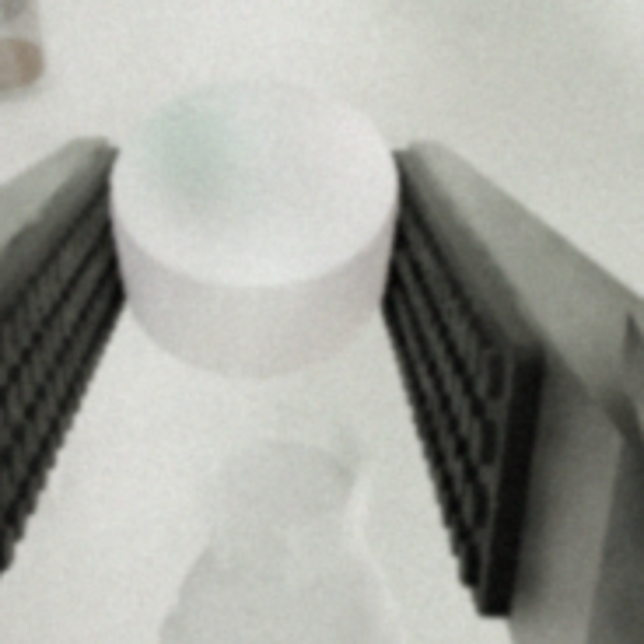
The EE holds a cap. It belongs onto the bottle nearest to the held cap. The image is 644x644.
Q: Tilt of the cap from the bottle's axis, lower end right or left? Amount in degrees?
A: 0°
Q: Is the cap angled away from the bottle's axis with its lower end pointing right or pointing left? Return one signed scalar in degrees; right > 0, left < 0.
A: 0
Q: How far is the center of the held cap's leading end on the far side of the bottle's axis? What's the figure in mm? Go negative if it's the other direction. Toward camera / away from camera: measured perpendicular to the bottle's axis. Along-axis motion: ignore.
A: 0.1
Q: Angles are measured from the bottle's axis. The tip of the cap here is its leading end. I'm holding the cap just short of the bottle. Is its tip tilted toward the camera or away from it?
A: Away from the camera.
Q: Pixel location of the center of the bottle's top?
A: [282, 460]
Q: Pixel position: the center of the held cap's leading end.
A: [253, 278]
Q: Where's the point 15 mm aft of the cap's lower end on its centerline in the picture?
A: [253, 196]
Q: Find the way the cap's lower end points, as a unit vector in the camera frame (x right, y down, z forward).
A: [0.03, 0.54, 0.84]
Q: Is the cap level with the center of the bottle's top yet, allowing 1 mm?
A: no
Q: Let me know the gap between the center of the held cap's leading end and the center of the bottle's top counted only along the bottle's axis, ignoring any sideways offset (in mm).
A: 36.6 mm
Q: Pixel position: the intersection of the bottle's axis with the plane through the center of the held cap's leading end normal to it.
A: [289, 279]
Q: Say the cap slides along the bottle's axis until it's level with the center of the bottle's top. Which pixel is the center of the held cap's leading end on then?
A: [253, 459]
